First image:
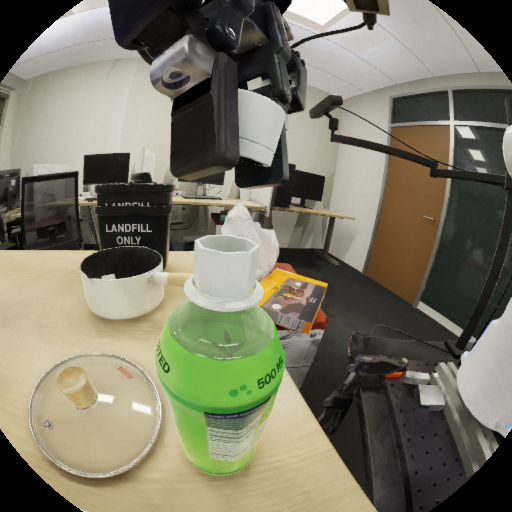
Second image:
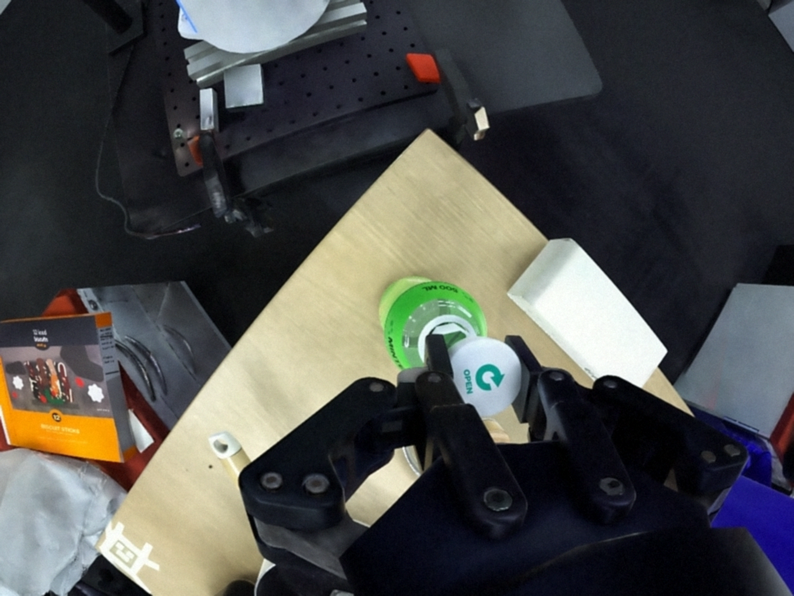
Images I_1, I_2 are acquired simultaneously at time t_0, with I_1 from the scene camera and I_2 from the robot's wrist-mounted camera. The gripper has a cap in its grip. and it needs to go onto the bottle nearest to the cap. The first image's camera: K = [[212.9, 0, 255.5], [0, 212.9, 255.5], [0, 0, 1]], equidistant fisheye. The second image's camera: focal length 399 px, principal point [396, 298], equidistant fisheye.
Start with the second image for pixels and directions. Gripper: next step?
Tilt the cap's tail end 3.7° right and 8.5° down in the image, pivoting on its leading end. Move the cap 1.5 mm left and 1.8 mm up in the image. Then push it straight on.
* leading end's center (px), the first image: [229, 156]
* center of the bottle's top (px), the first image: [226, 242]
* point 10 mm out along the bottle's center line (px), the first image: [229, 216]
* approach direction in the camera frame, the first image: [-0.12, 0.94, 0.32]
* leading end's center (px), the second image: [474, 371]
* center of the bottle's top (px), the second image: [455, 352]
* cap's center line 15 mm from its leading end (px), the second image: [482, 375]
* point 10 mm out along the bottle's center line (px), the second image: [460, 356]
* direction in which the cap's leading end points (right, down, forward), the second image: [0.00, 0.08, 1.00]
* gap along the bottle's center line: 31.7 mm
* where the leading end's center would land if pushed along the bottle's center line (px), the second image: [458, 355]
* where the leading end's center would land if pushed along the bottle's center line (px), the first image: [220, 242]
